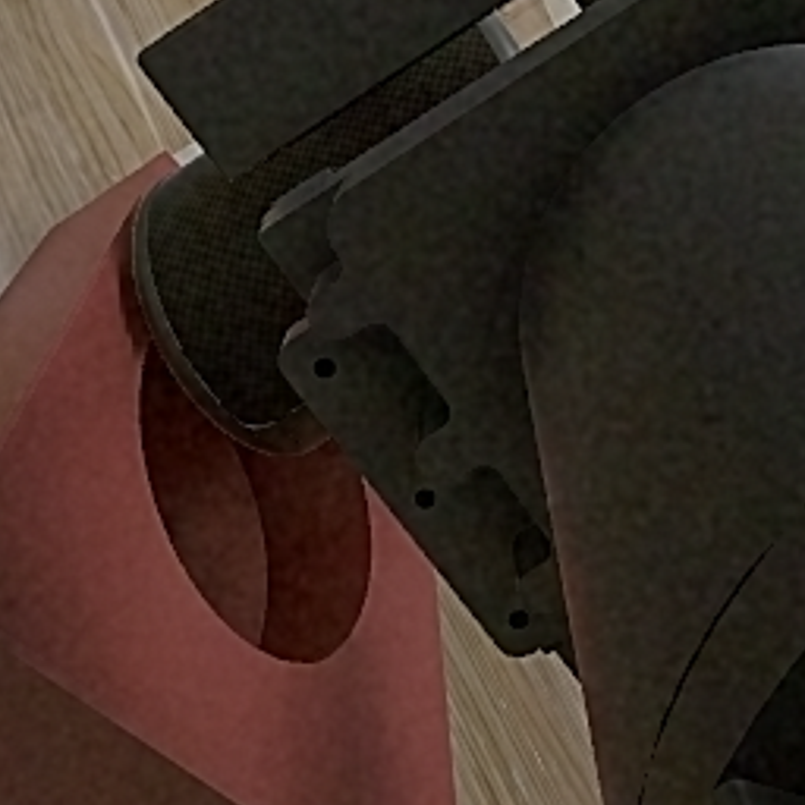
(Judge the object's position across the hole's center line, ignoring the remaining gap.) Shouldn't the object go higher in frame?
No
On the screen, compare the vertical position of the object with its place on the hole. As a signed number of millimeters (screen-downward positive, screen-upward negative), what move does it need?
+35 mm
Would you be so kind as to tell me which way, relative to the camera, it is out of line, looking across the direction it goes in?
Away from the camera
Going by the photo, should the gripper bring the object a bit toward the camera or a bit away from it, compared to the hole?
A bit toward the camera, 11 mm.
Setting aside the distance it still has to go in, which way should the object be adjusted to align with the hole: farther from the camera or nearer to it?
Nearer
